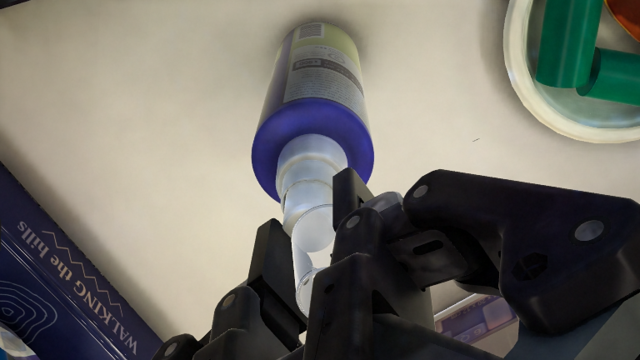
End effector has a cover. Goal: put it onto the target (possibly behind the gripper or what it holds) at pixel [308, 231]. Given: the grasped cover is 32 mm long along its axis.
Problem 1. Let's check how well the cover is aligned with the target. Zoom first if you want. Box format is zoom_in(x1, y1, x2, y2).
zoom_in(230, 150, 400, 320)
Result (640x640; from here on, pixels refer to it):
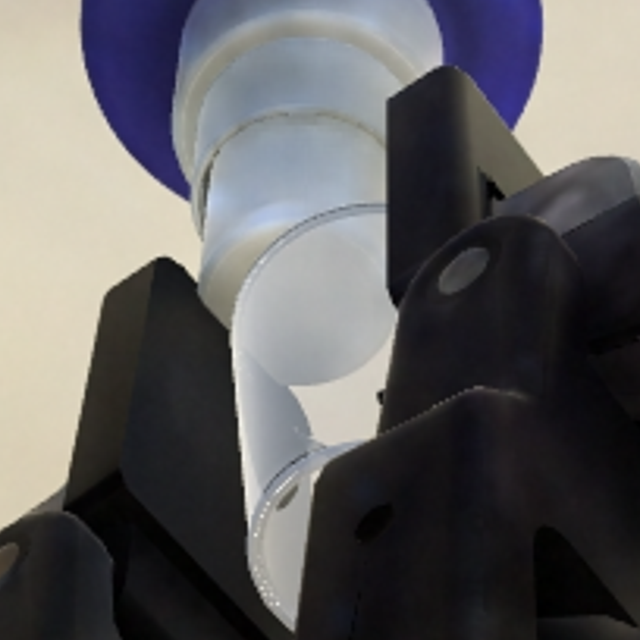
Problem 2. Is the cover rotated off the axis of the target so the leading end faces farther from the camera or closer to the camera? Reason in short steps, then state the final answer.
Leading end at [381, 335]
10 mm back along its center line: [380, 397]
If it were straight, that would be at [382, 405]
The difference has a component of 7.8 px closer to the camera
At about 9.98 px/mm, that's 7.8 / 9.98 = 0.8 mm
Its back end leans asin(0.8 / 10) = 5° that way, so its leading end points farther from the camera
Final answer: Farther
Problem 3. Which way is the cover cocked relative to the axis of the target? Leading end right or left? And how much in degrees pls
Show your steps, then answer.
Leading end at [381, 335]
10 mm back along its center line: [380, 397]
If it were straight, that would be at [382, 405]
The difference has a component of 2.8 px left
At about 12.28 px/mm, that's 2.8 / 12.28 = 0.2 mm
Its back end leans asin(0.2 / 10) = 1° that way, so its leading end points right
Final answer: Right, 1 degree
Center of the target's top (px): [297, 308]
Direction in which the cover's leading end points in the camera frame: [0.03, -0.41, 0.91]
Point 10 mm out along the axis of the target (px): [293, 375]
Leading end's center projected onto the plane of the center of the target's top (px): [381, 312]
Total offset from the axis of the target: 7.4 mm
